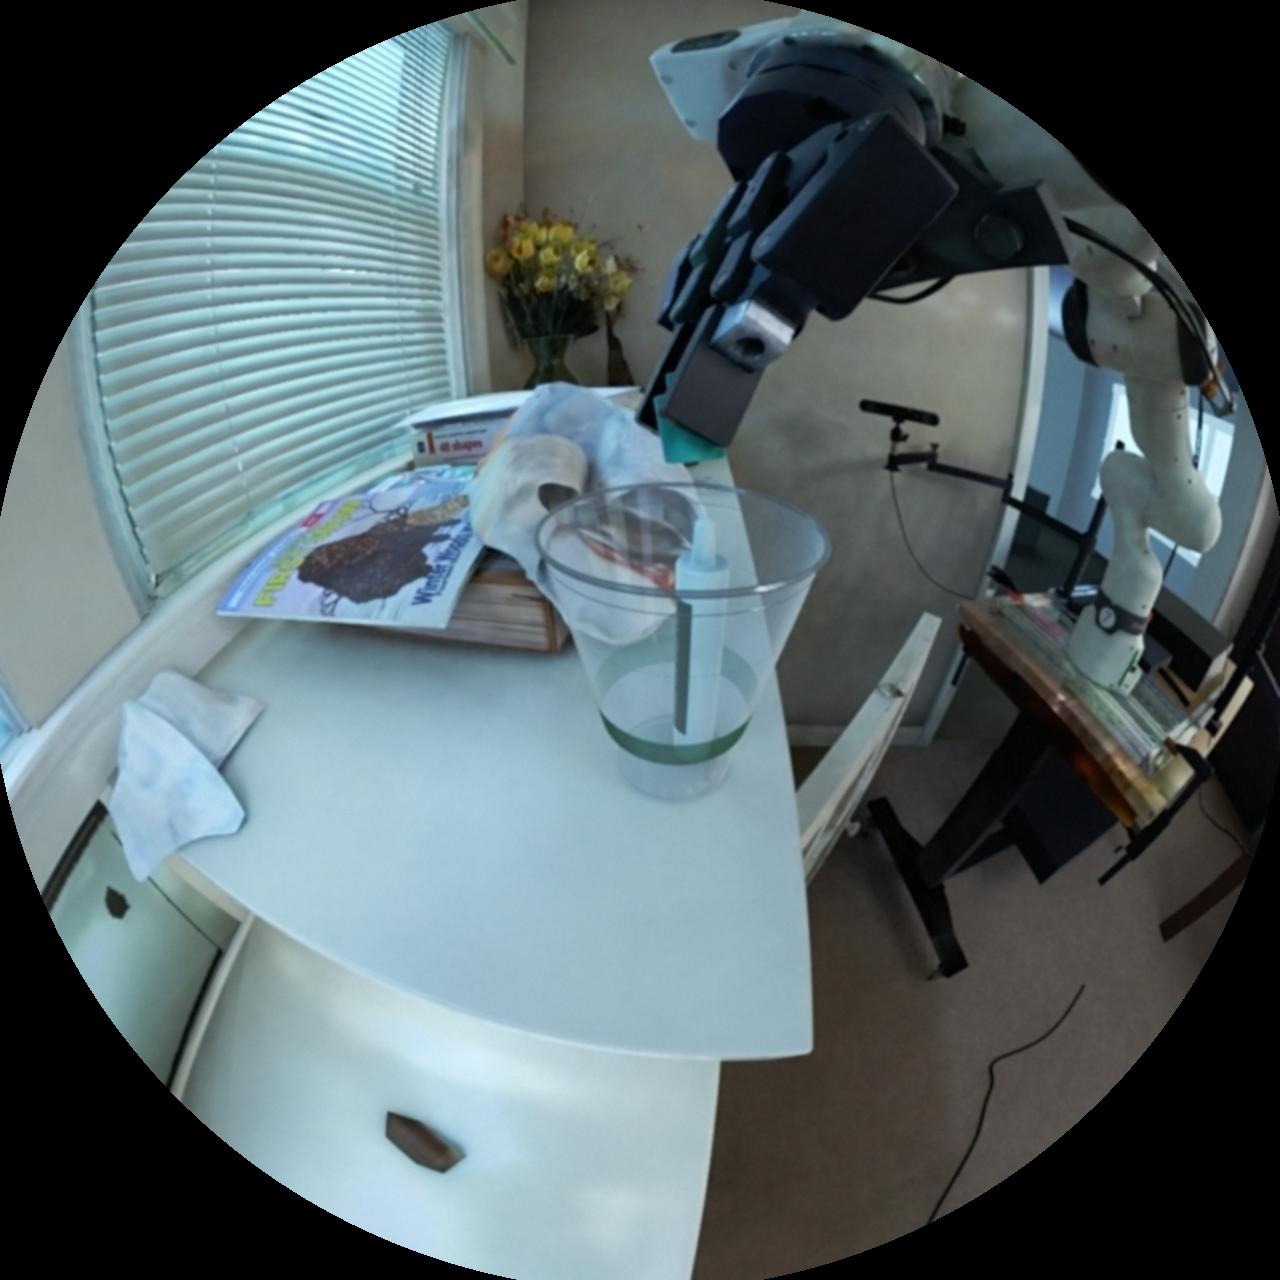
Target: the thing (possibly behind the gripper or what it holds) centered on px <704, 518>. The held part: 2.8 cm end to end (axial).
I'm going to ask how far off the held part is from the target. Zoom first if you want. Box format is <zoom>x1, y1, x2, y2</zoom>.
<zoom>630, 430, 760, 560</zoom>
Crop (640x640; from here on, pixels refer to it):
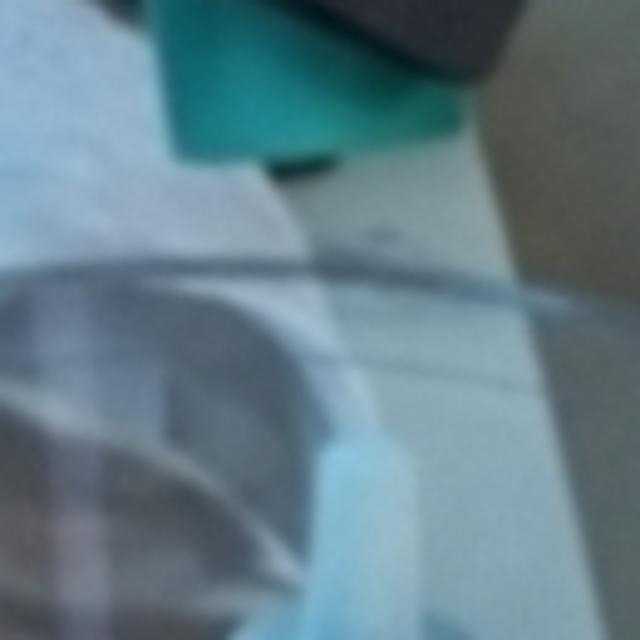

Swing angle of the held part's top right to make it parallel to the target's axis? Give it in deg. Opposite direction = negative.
9

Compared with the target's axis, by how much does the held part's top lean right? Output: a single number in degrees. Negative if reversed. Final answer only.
-9

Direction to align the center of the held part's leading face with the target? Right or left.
Right

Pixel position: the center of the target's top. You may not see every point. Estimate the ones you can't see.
[368, 436]

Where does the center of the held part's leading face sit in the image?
[321, 151]

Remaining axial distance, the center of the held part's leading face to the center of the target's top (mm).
19 mm

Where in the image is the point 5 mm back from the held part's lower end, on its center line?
[311, 72]

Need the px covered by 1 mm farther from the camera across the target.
5.2

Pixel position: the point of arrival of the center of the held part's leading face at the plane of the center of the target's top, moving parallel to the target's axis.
[312, 436]

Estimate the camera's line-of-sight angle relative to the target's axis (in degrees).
70 degrees

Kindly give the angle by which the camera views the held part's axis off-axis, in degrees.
87 degrees

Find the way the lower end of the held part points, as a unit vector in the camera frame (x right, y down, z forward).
[0.14, 0.90, 0.41]

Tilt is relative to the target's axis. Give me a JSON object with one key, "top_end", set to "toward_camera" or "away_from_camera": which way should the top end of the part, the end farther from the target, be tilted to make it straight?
{"top_end": "toward_camera"}

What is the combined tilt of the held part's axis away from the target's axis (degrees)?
13 degrees
